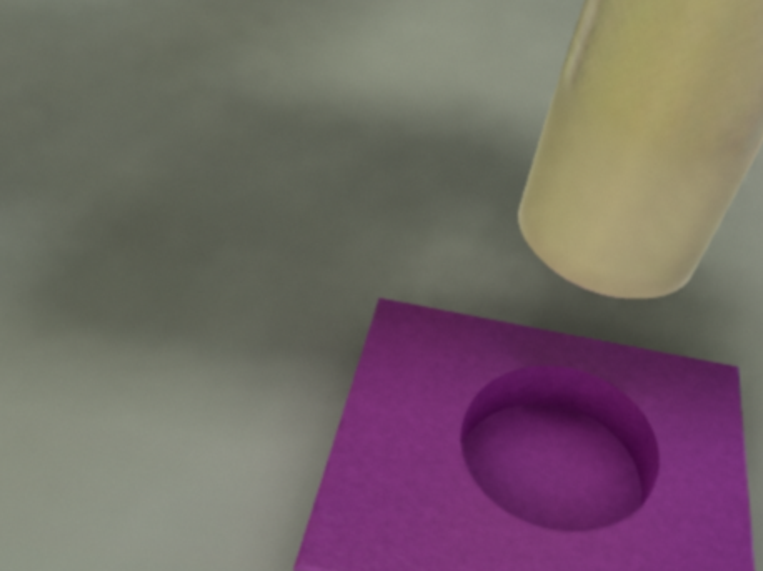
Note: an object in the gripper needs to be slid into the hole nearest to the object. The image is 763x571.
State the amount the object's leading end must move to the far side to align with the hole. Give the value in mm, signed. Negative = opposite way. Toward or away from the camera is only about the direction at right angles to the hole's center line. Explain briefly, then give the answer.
Leading end at [602, 248], hole at [561, 442]
Gap along the axis ≈ 24.1 mm
Pushed straight in, it lands at [573, 343]
Its miss has a component of 97.7 px to the far side
Scale that way ≈ 4.14 px/mm
Offset = 97.7 / 4.14 = 23.6 mm
=> -23.6
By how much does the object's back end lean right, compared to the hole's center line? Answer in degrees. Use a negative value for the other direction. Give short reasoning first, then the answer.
Leading end at [602, 248]
30 mm back along its center line: [670, 85]
If it were straight, that would be at [651, 90]
The difference has a component of 15.9 px right
At about 6.96 px/mm, that's 15.9 / 6.96 = 2.3 mm
Its back end leans asin(2.3 / 30) = 4° that way, so its leading end points left
=> 4
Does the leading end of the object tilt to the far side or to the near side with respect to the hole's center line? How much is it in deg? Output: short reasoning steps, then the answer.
Leading end at [602, 248]
30 mm back along its center line: [670, 85]
If it were straight, that would be at [651, 90]
The difference has a component of 11.7 px to the far side
At about 3.54 px/mm, that's 11.7 / 3.54 = 3.3 mm
Its back end leans asin(3.3 / 30) = 6° that way, so its leading end points to the near side
=> Near side, 6°
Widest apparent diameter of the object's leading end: 172 px
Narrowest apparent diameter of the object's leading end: 94 px
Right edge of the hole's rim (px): [658, 474]
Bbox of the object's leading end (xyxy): [519, 197, 682, 305]
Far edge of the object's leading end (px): [616, 206]
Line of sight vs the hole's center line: 38°
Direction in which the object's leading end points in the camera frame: [-0.26, 0.68, 0.68]
